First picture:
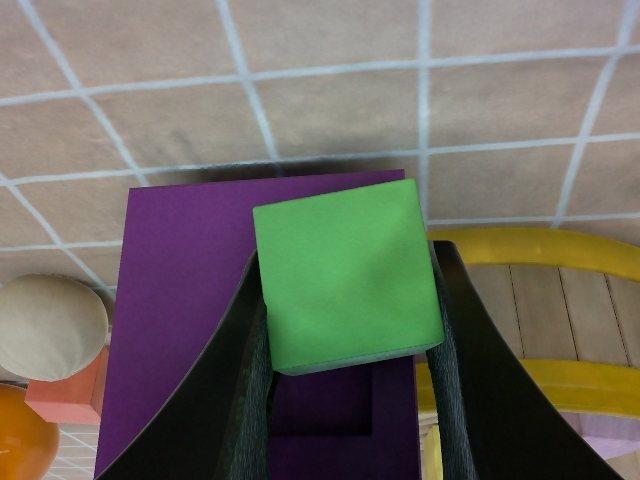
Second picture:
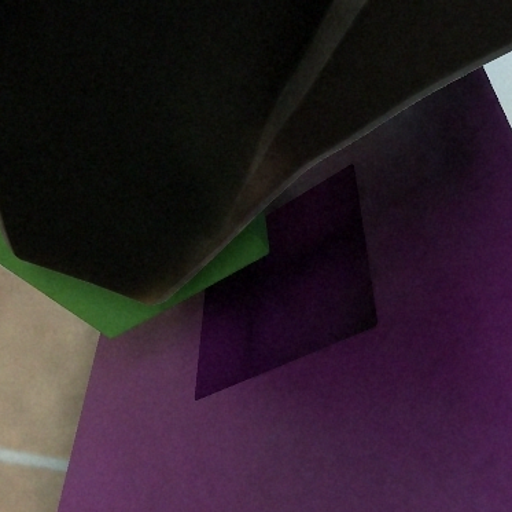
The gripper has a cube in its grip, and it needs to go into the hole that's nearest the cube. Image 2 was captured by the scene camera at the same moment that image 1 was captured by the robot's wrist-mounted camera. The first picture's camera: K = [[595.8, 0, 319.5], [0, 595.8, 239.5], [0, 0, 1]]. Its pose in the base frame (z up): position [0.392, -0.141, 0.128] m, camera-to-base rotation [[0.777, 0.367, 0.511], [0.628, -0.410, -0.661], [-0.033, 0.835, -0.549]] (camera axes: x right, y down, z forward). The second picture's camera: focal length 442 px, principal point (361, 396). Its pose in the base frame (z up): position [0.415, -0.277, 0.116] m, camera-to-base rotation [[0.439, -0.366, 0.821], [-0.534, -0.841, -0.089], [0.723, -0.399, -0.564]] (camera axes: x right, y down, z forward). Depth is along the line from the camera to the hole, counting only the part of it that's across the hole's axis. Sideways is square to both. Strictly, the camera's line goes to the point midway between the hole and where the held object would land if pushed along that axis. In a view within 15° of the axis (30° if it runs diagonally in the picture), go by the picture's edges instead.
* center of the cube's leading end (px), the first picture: (349, 297)
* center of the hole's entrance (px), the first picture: (301, 363)
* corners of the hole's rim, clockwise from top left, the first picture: (235, 299), (371, 293), (375, 436), (228, 437)
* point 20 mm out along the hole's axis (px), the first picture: (285, 350)
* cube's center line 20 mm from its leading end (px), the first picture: (348, 283)
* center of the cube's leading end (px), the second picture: (190, 242)
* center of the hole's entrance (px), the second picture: (275, 279)
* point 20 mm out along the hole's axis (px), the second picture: (180, 194)
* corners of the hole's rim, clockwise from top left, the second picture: (209, 250), (353, 159), (377, 324), (193, 406)
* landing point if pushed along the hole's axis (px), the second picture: (215, 262)
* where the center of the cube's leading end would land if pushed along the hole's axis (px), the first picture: (352, 303)

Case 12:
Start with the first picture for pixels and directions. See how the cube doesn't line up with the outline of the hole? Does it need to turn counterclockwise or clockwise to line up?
clockwise

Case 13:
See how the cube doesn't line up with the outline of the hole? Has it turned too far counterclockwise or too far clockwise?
counterclockwise

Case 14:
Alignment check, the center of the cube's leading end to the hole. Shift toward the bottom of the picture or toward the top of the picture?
down

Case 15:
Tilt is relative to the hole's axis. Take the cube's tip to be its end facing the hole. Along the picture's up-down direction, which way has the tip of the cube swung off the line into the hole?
Upward

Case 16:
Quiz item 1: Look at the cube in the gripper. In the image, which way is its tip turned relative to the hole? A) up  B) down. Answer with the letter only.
A
